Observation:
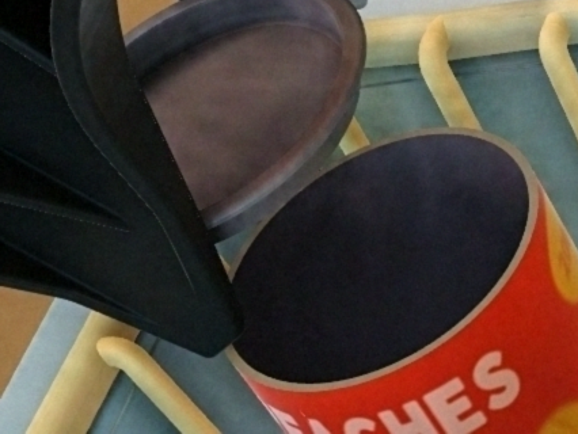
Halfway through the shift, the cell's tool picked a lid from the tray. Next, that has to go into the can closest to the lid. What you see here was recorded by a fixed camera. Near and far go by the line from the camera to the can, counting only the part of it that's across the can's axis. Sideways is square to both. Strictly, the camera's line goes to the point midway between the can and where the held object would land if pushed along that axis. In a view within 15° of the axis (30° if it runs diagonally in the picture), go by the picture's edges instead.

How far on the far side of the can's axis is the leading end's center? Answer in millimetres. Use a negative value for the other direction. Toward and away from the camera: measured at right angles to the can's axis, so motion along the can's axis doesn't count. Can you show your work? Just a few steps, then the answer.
Leading end at [215, 136], can at [376, 255]
Gap along the axis ≈ 19.4 mm
Pushed straight in, it lands at [265, 210]
Its miss has a component of 98.4 px further from the camera
Scale that way ≈ 3.28 px/mm
Offset = 98.4 / 3.28 = 30.0 mm
Answer: 30.0
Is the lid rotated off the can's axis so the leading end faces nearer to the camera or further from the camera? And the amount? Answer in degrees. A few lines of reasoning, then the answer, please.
If it were straight, the lid would be seen about 57° from end-on
It's seen about 56° from end-on
Its top leans 57 - 56 = 1° nearer to the camera, so its leading end points further from the camera
Answer: further, 1 degree
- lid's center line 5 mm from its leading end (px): [202, 117]
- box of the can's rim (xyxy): [227, 134, 530, 385]
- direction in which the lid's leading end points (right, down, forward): [0.42, 0.69, 0.60]
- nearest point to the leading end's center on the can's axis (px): [326, 178]
